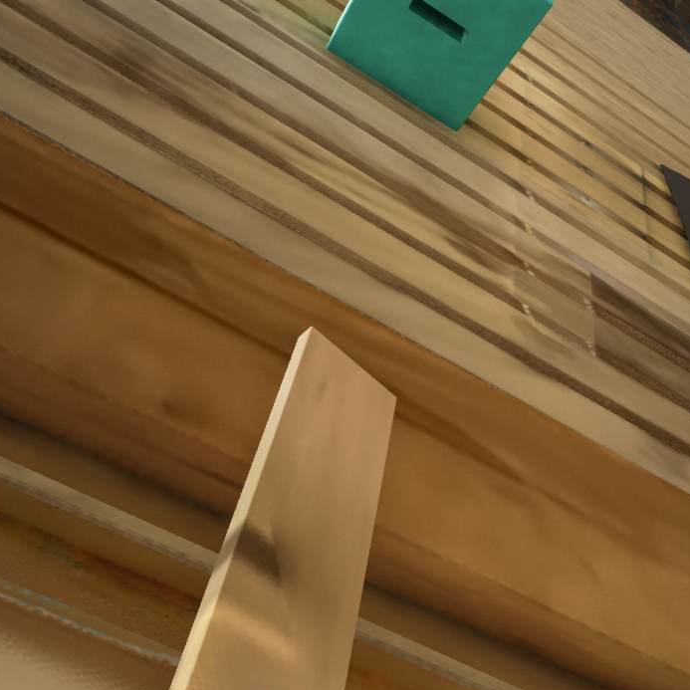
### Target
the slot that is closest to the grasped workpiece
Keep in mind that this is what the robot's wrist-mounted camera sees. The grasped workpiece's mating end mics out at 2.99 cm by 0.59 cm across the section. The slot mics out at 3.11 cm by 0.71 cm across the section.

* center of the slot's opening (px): [438, 19]

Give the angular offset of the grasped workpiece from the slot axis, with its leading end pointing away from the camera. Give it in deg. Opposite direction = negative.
9

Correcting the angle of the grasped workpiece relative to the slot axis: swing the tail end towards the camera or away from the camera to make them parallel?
away
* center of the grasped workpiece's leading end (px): [348, 367]

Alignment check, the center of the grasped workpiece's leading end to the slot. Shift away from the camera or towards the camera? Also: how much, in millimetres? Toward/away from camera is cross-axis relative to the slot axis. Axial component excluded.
away, 19.2 mm

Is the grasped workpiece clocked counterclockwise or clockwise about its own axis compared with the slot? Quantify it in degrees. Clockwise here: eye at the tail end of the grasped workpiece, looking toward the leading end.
clockwise, 11°
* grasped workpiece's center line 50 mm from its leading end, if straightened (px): [304, 532]
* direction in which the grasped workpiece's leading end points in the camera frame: [0.15, -0.62, 0.77]
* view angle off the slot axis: 24°
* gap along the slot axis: 251.2 mm
